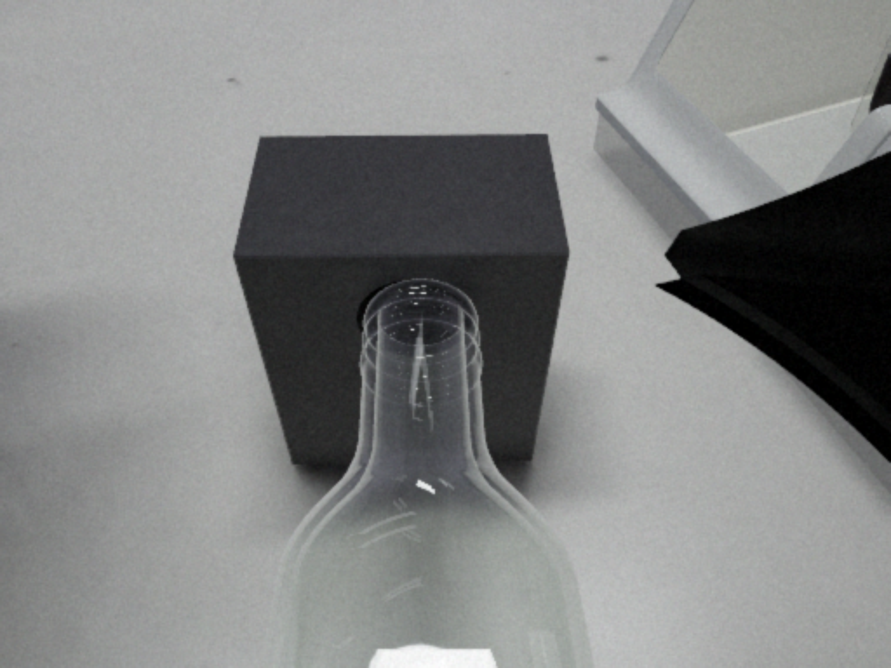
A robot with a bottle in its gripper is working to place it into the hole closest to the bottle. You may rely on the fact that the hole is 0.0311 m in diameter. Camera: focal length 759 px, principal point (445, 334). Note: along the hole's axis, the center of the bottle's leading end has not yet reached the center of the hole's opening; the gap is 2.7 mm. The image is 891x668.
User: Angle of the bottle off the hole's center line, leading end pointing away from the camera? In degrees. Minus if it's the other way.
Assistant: 1
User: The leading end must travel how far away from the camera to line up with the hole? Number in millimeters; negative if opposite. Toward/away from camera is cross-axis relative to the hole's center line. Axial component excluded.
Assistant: 4.7
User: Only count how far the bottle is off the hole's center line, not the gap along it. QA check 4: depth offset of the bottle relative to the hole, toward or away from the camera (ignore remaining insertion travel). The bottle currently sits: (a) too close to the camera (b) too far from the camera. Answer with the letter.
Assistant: a
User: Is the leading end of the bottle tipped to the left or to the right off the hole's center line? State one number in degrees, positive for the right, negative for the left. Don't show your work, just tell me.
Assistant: 0
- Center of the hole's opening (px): (414, 320)
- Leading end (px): (420, 316)
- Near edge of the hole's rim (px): (414, 279)
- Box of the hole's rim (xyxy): [357, 279, 472, 356]
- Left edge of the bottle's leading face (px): (365, 316)
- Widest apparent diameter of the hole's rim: 115 px
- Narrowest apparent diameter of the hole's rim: 76 px
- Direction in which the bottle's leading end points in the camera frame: [-0.03, -0.75, 0.66]
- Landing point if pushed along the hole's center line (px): (420, 308)
